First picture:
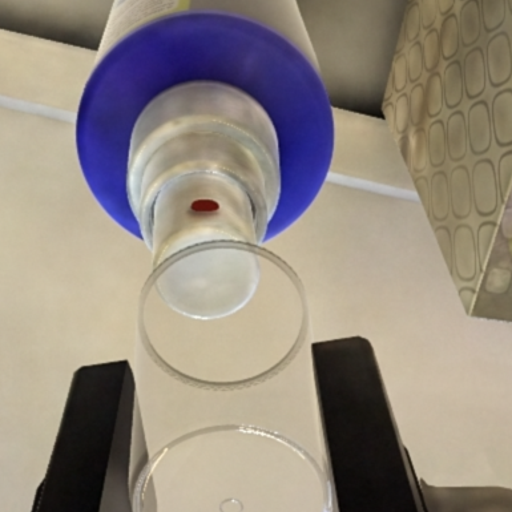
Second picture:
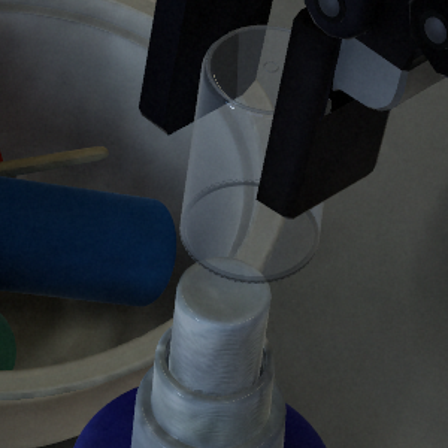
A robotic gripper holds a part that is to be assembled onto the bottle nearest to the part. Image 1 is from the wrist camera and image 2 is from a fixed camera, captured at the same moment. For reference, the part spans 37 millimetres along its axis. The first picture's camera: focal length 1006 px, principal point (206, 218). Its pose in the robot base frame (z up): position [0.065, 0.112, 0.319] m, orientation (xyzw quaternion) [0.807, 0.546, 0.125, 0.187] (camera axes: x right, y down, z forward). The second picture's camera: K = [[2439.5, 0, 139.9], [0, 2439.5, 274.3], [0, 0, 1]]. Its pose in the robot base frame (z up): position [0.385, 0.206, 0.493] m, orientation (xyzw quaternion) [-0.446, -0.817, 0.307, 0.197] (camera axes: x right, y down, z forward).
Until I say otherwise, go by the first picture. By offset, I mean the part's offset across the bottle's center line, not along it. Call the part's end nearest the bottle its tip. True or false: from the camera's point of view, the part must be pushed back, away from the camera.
True
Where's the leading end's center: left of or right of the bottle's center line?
right
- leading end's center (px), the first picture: (223, 316)
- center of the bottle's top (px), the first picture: (206, 275)
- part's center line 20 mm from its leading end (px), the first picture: (226, 406)
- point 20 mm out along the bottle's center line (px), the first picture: (205, 350)
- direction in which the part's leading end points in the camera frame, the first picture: [-0.01, -0.44, 0.90]
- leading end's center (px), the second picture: (249, 231)
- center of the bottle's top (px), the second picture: (224, 289)
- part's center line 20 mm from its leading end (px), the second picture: (260, 145)
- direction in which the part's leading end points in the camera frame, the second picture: [-0.06, 0.67, 0.74]
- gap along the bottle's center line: 15 mm
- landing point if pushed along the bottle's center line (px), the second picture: (242, 292)
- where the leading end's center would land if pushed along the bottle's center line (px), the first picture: (221, 263)
